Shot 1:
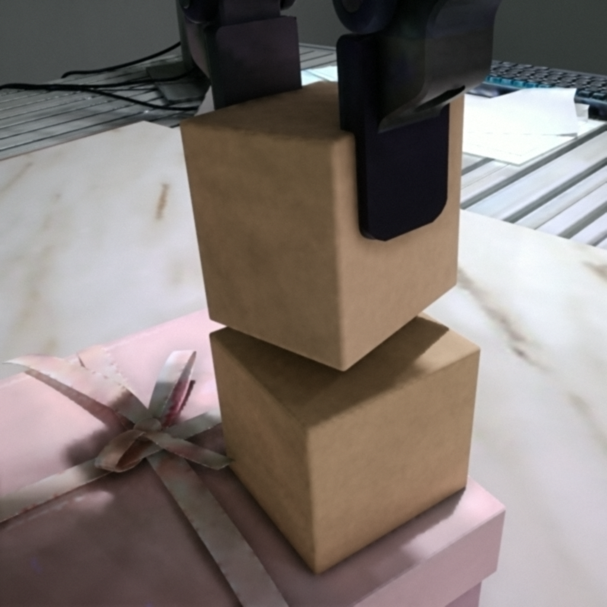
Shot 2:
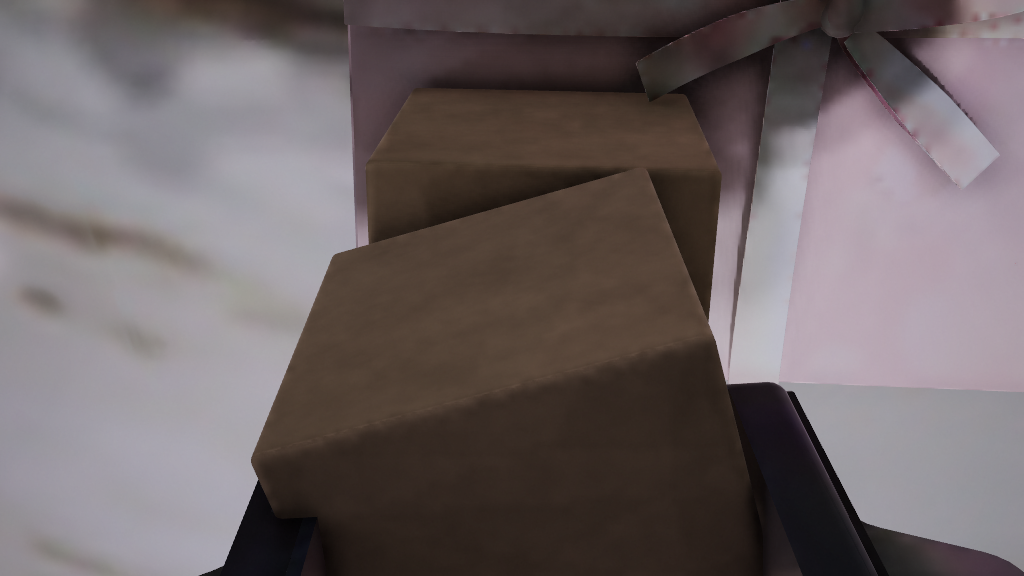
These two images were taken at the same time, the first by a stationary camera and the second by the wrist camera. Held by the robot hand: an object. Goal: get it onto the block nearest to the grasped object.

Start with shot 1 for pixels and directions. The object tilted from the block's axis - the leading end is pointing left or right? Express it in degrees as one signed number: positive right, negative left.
1
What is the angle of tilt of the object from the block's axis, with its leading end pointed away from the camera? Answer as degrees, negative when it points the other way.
-3
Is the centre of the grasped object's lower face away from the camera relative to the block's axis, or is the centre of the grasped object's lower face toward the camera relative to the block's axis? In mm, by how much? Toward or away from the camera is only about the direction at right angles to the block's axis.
toward, 0.2 mm
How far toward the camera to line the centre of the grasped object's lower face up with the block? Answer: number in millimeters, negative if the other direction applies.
-0.2
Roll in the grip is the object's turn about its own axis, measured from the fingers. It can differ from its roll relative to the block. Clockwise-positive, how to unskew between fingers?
+13°
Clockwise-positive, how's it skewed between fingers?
-13°
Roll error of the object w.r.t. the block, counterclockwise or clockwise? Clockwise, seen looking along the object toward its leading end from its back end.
counterclockwise
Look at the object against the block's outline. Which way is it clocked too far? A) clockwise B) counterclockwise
B
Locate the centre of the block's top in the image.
[340, 338]
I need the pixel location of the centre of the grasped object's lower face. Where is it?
[335, 302]
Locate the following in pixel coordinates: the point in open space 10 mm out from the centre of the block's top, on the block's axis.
[339, 305]
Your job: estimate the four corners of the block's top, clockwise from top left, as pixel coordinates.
[206, 331], [364, 273], [484, 346], [306, 431]
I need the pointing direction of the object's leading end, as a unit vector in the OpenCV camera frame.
[0.07, 0.88, 0.46]
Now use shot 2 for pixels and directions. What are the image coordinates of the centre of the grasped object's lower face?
[538, 372]
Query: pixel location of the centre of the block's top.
[538, 342]
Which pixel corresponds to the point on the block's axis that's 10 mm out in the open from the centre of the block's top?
[536, 374]
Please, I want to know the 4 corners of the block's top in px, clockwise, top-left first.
[362, 160], [725, 169], [694, 504], [376, 491]
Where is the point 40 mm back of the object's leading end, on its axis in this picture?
[548, 560]
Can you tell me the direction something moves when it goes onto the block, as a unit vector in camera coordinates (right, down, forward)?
[0.05, -0.38, 0.92]
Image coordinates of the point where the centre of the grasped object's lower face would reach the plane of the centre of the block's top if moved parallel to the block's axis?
[540, 337]
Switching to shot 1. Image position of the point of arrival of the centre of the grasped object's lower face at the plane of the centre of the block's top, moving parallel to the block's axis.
[336, 339]
